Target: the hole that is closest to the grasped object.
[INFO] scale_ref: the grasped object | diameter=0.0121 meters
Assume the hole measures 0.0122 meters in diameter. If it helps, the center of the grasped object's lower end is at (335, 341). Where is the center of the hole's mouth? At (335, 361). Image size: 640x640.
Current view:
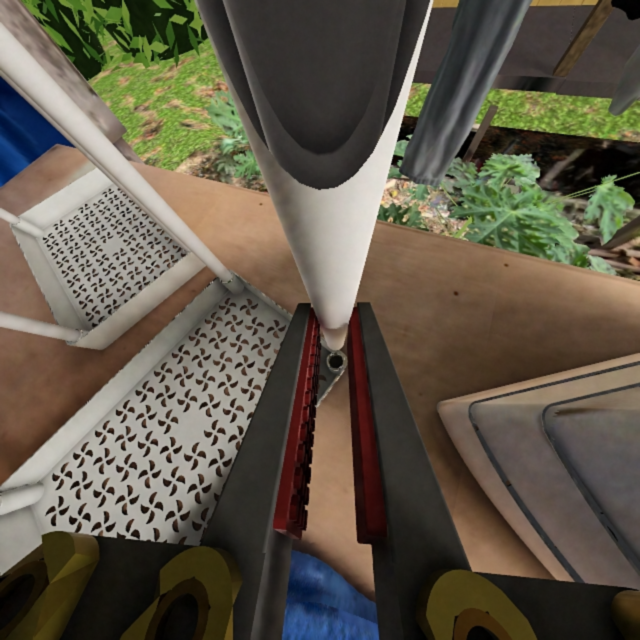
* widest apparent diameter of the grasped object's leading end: 17 px
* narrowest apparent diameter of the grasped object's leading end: 17 px
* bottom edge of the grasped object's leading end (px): (335, 350)
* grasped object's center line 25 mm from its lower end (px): (335, 336)
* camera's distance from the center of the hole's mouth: 17.6 cm
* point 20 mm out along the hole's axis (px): (334, 356)
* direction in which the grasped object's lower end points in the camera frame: [0.08, 0.24, 0.97]
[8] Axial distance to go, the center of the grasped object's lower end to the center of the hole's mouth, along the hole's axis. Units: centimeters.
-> Can't tell exactly when looking along the axis: roughly 2.9 to 4.8 cm. A side view would settle it.
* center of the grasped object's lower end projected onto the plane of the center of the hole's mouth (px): (336, 351)
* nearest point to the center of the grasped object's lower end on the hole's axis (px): (334, 353)
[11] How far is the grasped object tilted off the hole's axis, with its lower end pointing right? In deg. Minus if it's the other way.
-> -1.2
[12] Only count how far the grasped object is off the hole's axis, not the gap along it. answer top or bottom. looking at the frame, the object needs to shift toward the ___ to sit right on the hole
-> bottom
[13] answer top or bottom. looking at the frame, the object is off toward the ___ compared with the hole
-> top
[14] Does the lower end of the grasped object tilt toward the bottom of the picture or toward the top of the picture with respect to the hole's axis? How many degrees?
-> 6.6° up
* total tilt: 6.7°
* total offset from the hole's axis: 0.8 cm
